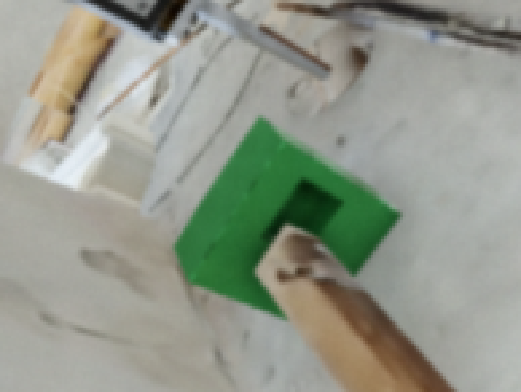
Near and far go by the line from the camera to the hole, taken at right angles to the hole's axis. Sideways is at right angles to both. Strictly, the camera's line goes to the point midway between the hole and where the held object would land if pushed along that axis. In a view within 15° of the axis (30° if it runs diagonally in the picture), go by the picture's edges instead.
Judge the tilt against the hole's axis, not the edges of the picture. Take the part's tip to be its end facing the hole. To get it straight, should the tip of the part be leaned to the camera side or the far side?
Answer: Lean it 3° to the far side.

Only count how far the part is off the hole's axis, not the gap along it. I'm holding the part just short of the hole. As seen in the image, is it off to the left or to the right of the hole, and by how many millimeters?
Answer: To the left, 15.2 mm

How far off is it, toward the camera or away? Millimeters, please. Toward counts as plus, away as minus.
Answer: -7.3 mm

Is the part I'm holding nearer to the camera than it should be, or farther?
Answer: It's farther than it should be.

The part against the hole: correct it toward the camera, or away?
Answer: toward the camera
